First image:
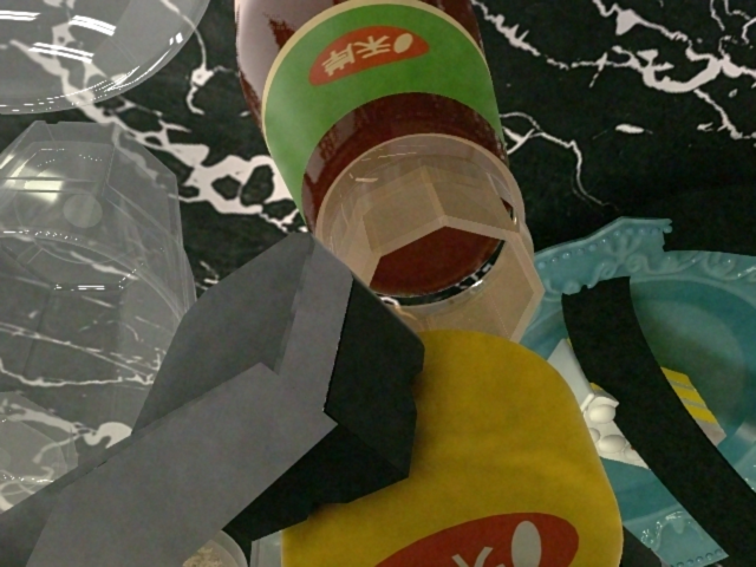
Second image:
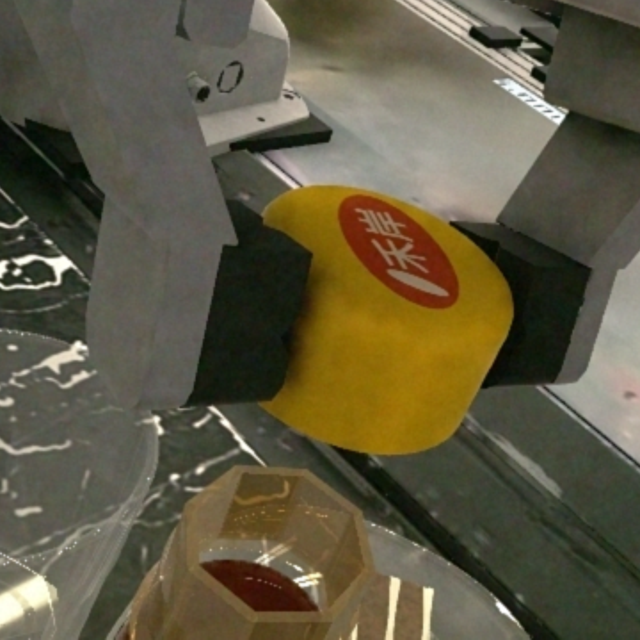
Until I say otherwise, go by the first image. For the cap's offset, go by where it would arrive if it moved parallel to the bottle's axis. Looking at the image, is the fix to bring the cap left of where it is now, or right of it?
The fix is to bring it right.
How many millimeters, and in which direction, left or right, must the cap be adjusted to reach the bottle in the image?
6.3 mm, right
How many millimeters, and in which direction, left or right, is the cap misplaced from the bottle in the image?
6.3 mm, left
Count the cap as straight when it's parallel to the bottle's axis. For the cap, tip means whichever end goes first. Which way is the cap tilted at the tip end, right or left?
Right
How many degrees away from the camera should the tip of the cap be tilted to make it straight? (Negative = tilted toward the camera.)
-2°
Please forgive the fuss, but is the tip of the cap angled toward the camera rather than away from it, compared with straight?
No
